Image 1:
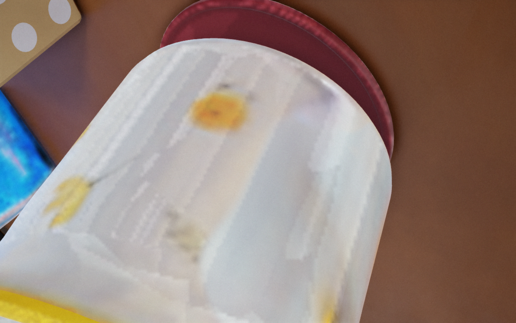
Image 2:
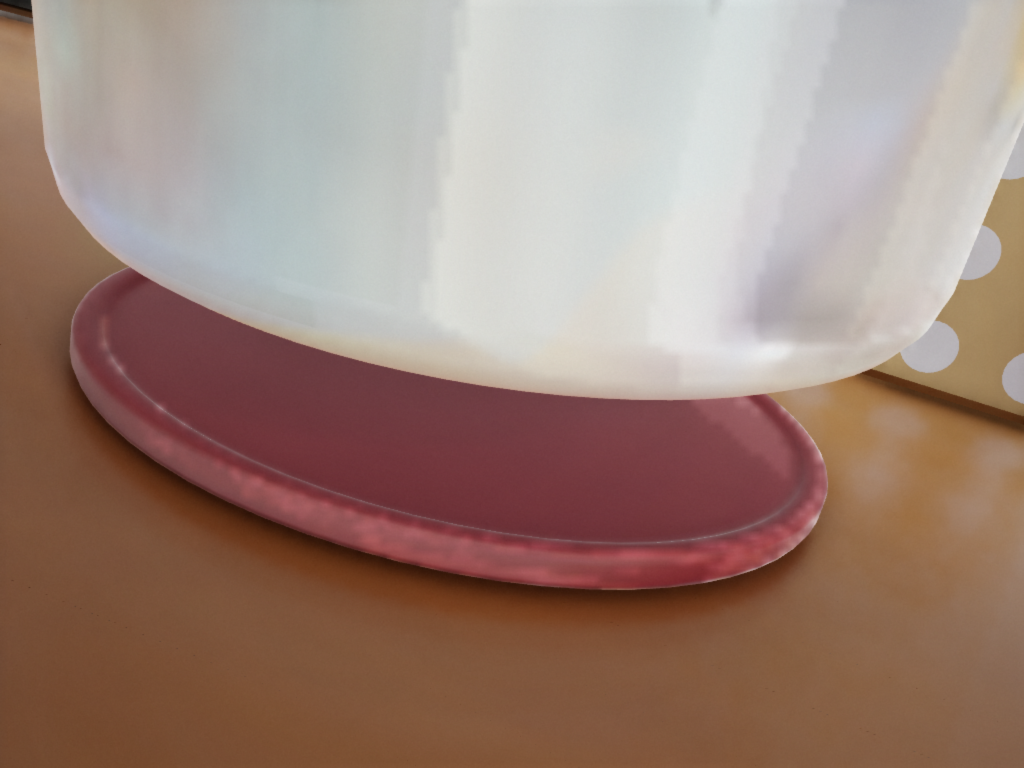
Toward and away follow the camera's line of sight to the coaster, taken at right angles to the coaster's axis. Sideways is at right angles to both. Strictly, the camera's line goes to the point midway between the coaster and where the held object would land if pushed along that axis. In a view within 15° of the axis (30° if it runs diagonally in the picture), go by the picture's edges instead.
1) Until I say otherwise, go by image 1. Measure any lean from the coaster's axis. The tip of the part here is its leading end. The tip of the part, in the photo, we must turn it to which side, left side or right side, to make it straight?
right

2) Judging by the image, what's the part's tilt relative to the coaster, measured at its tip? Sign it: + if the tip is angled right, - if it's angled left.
-7°

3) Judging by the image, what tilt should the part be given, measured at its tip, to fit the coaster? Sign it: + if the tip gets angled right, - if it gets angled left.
7°

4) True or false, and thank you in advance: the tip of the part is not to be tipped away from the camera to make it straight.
True

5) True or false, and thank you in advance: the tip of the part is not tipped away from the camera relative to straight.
False

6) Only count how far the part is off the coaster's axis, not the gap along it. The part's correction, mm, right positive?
-3.1 mm

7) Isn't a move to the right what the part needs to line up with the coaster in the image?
No

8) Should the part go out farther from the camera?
Yes
